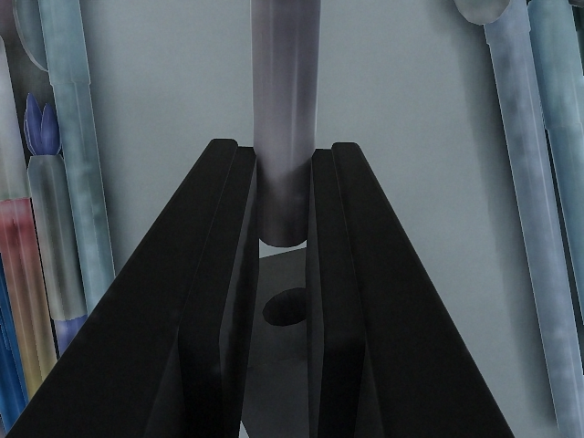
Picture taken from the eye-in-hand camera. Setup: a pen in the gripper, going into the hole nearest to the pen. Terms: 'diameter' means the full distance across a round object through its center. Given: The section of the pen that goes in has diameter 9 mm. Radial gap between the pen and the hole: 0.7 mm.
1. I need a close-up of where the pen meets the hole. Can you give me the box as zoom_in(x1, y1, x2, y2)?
zoom_in(130, 30, 480, 380)
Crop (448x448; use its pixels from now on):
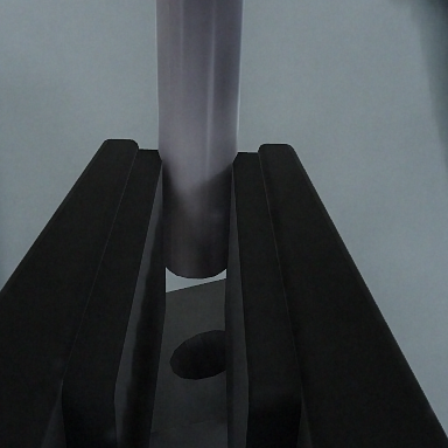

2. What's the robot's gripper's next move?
Tilt the pen's back end 17° left, pivoting on its leading end. Shift the pen 2 mm left. Then push it straight in.

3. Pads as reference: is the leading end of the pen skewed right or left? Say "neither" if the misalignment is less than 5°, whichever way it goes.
neither
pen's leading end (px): (196, 265)
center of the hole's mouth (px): (206, 353)
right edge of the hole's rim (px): (242, 340)
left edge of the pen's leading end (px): (160, 267)
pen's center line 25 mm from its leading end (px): (199, 54)
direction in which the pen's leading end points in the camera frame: [-0.02, 0.91, 0.42]
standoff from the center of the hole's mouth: 13 mm
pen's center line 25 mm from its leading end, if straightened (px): (130, 64)
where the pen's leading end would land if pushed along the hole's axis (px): (223, 349)
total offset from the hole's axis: 2 mm
